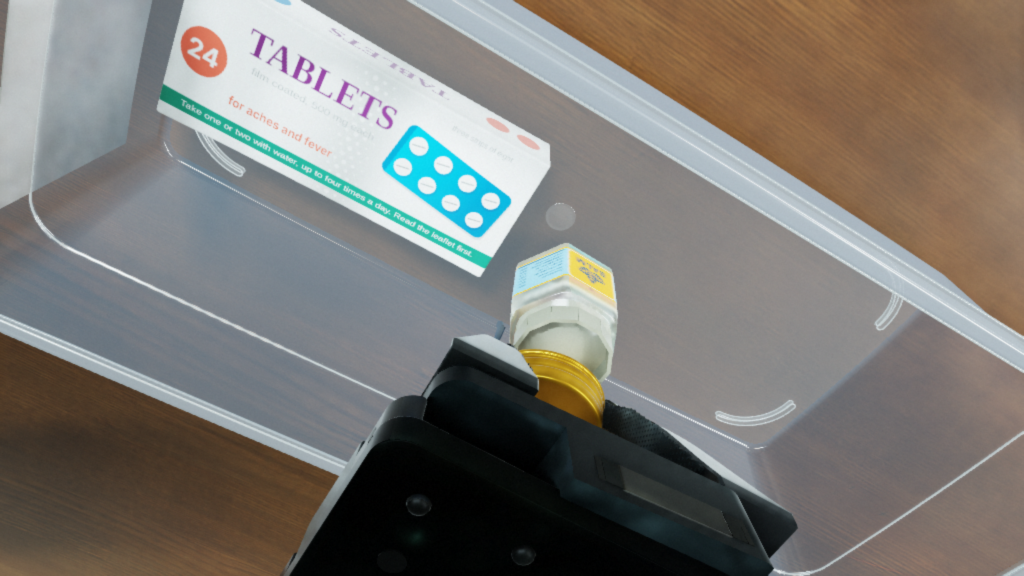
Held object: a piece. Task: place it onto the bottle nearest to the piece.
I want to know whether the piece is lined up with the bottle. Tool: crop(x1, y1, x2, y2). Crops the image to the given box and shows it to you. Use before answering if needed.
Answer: crop(360, 290, 630, 560)
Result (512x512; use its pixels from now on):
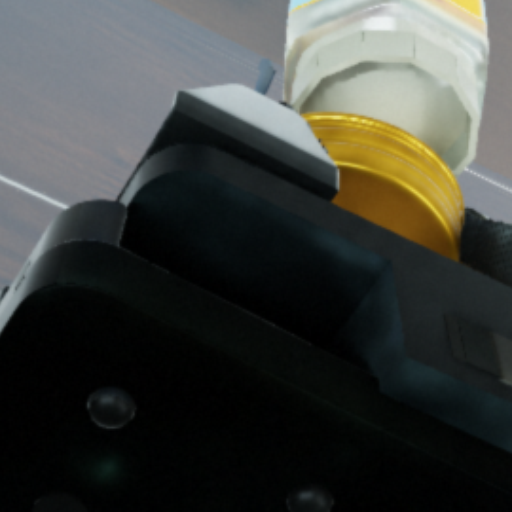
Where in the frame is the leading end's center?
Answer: (341, 203)
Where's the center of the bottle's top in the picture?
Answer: (383, 132)
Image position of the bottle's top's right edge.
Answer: (479, 136)
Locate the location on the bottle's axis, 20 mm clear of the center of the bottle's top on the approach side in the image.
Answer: (382, 206)
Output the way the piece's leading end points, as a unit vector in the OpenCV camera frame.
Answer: [0.15, -0.58, 0.80]
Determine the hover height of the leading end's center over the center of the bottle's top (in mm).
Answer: 21.3 mm
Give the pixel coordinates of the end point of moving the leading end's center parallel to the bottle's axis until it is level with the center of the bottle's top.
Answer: (345, 125)
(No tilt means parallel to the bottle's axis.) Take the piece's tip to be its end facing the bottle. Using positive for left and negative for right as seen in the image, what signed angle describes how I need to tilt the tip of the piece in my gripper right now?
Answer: 5°
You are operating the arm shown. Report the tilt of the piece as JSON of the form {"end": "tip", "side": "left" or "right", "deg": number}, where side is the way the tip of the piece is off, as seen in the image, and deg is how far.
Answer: {"end": "tip", "side": "right", "deg": 5}
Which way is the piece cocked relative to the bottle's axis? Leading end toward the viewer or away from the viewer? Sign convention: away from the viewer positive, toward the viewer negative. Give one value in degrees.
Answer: -4
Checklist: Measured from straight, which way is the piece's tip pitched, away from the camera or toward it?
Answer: The tip is pitched 4° toward the camera.
